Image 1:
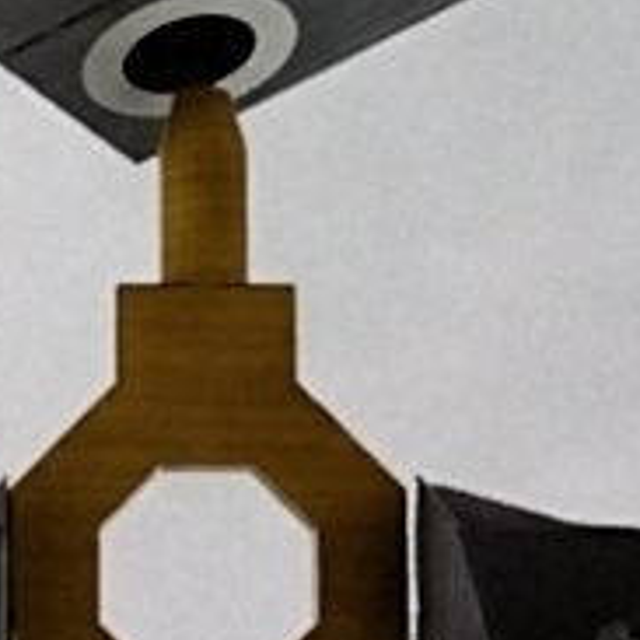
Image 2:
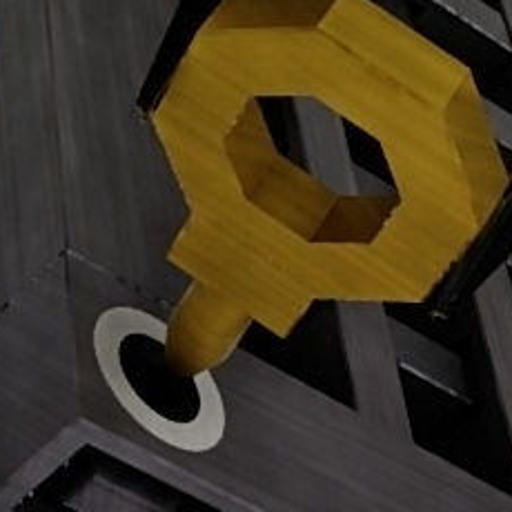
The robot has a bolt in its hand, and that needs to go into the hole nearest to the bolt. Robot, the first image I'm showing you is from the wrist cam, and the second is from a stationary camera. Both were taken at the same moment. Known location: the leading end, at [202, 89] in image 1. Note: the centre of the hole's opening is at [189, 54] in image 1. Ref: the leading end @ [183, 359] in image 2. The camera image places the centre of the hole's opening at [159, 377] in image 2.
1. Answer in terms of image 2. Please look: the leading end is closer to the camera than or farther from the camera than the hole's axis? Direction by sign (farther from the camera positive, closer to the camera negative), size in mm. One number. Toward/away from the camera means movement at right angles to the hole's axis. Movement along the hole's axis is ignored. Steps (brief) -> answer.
Image 2: leading end at [183, 359], hole at [159, 377]
Image 1: leading end at [202, 89], hole at [189, 54]
Let g be the gap along the axis, d the offset away from image 2's camera, and s the offset downward in image 2
s ≈ 0.2 mm
In image 2 it looks 2.6 mm out along the axis: 0.85 g + 0.52 d = 2.6
In image 1 it looks 2.5 mm out along the axis: 0.85 g - 0.5 d + 0.16 s = 2.5
Solving: g = 3.0 mm, d = 0.1 mm
=> 0.1

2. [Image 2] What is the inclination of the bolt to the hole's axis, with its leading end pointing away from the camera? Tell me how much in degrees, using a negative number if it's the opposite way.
23

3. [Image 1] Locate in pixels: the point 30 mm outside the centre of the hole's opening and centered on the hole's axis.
[302, 441]

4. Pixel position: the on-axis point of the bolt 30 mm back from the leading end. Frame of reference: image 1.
[206, 538]

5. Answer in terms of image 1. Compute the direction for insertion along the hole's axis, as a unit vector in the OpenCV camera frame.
[-0.22, -0.81, 0.55]

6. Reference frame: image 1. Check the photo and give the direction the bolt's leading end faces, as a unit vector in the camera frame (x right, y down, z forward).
[0.00, -0.97, 0.22]

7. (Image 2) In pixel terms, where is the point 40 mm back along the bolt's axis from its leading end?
[364, 90]

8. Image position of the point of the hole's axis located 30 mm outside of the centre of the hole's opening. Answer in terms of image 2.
[395, 172]

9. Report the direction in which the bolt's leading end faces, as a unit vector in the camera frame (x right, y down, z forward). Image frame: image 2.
[-0.34, 0.62, 0.71]

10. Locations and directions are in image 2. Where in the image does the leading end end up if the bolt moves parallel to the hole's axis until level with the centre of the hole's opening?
[161, 378]

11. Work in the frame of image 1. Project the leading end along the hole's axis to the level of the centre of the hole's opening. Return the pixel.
[192, 52]
